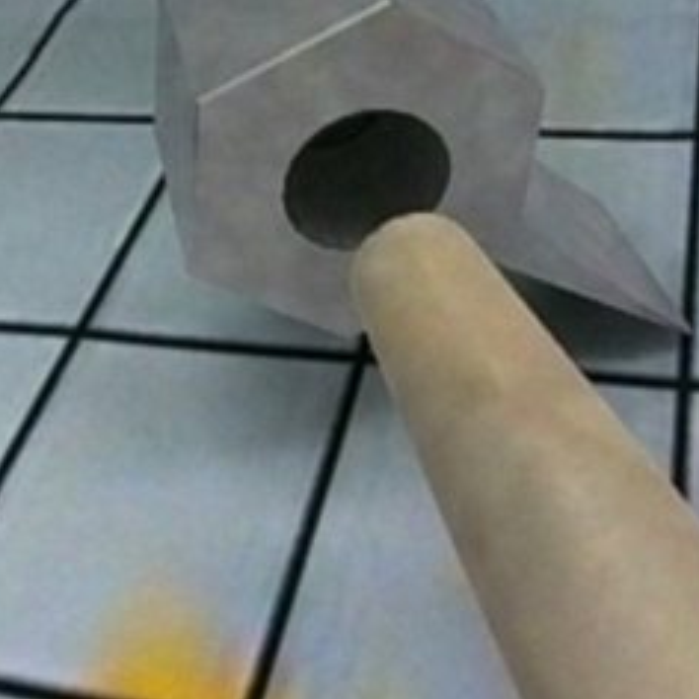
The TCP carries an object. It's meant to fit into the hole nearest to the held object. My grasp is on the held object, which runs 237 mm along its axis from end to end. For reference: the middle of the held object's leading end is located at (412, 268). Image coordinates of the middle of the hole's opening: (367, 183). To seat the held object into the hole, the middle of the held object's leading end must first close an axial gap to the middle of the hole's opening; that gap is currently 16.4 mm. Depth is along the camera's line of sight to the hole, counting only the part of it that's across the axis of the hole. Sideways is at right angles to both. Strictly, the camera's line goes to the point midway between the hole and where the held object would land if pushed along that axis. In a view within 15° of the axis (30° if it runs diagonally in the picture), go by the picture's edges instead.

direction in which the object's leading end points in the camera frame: [-0.17, -0.29, 0.94]
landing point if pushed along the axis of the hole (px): (365, 168)

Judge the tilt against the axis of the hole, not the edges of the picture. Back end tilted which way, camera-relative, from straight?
Toward the camera.

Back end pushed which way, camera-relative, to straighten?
Away from the camera.
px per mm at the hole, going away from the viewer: 7.9

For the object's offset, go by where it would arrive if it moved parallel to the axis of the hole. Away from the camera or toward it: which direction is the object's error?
Toward the camera.
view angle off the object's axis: 29°
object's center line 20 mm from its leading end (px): (475, 380)
